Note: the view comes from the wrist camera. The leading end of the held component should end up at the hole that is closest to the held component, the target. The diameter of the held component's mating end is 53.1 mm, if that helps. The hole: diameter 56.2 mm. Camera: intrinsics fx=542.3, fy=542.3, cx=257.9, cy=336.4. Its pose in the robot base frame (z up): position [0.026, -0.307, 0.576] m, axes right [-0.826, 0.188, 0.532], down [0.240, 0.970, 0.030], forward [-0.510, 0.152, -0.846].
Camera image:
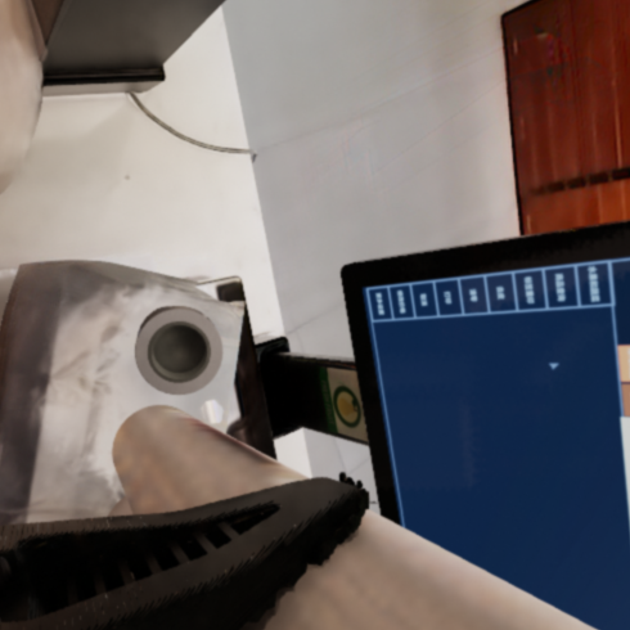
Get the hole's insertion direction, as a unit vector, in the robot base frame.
[-0.41, 0.00, -0.91]
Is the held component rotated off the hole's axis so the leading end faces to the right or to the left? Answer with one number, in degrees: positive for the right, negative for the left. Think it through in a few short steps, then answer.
Leading end at (157, 448)
50 mm back along its center line: (172, 464)
If it were straight, that would be at (153, 480)
The difference has a component of 18.9 px to the right
At about 1.98 px/mm, that's 18.9 / 1.98 = 9.5 mm
Its tail end leans asin(9.5 / 50) = 11° that way, so its leading end points to the left
Final answer: -11
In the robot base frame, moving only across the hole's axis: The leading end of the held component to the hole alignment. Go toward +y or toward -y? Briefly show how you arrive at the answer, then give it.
Move to the right ≈ 13.7 mm, along [-0.89, 0.19, 0.40]
Move toward the bottom of the picture ≈ -22.4 mm, along [0.17, 0.98, -0.08]
y: 13.7 × 0.19 + -22.4 × 0.98 = -19.3 mm
Final answer: -y
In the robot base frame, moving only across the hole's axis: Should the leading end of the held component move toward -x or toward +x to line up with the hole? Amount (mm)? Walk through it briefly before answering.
Move to the right ≈ 13.7 mm, along [-0.89, 0.19, 0.40]
Move toward the bottom of the picture ≈ -22.4 mm, along [0.17, 0.98, -0.08]
x: 13.7 × -0.89 + -22.4 × 0.17 = -16.0 mm
Final answer: -x, 16.0 mm
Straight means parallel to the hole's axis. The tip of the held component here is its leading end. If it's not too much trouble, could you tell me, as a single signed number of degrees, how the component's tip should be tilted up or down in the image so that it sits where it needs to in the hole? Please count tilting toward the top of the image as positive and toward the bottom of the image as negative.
+8°
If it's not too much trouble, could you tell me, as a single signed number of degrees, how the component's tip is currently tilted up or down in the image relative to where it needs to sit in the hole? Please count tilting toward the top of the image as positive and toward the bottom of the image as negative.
-8°
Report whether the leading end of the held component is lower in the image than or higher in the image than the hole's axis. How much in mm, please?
lower, 22.4 mm
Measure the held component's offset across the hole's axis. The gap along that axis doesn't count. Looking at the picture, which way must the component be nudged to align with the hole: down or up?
Up
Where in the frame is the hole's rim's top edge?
(178, 324)
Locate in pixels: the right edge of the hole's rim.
(207, 351)
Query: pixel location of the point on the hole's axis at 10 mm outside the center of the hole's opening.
(179, 353)
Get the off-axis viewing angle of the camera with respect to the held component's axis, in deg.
13°
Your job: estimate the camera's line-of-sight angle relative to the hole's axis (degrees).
9°
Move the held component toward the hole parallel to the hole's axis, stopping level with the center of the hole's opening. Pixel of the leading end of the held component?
(166, 374)
